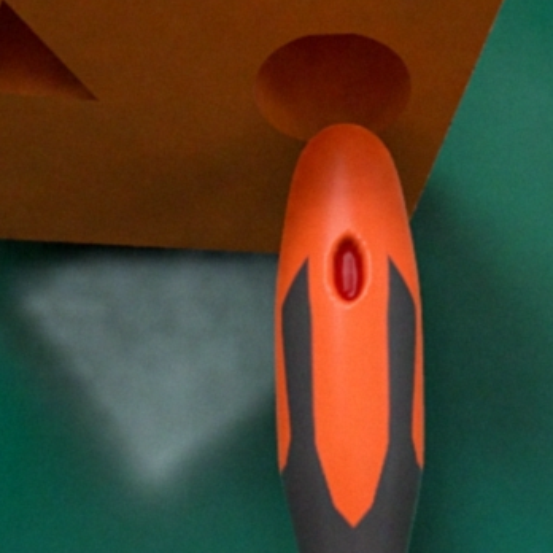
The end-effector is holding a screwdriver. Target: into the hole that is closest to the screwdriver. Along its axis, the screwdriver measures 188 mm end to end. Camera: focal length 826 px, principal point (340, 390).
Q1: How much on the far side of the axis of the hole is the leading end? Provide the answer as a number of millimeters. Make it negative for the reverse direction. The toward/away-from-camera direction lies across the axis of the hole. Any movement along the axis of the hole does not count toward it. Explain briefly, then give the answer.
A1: Leading end at (344, 130), hole at (332, 92)
Gap along the axis ≈ 4.2 mm
Pushed straight in, it lands at (343, 111)
Its miss has a component of 19.4 px away from the camera
Scale that way ≈ 3.94 px/mm
Offset = 19.4 / 3.94 = 4.9 mm
So: +4.9

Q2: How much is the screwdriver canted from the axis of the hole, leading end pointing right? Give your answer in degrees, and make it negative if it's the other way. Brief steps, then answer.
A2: Leading end at (344, 130)
50 mm back along its center line: (350, 406)
If it were straight, that would be at (356, 392)
The difference has a component of 6.7 px left
At about 6.28 px/mm, that's 6.7 / 6.28 = 1.1 mm
Its tail end leans asin(1.1 / 50) = 1° that way, so its leading end points right
So: +1

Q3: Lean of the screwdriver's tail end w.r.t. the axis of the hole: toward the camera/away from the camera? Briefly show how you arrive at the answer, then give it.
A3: If it were straight, the screwdriver would be seen about 51° from end-on
It's seen about 59° from end-on
Its tail end leans 59 - 51 = 8° away from the camera, so its leading end points toward the camera
So: Away
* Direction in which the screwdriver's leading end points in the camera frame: [-0.02, -0.97, 0.23]
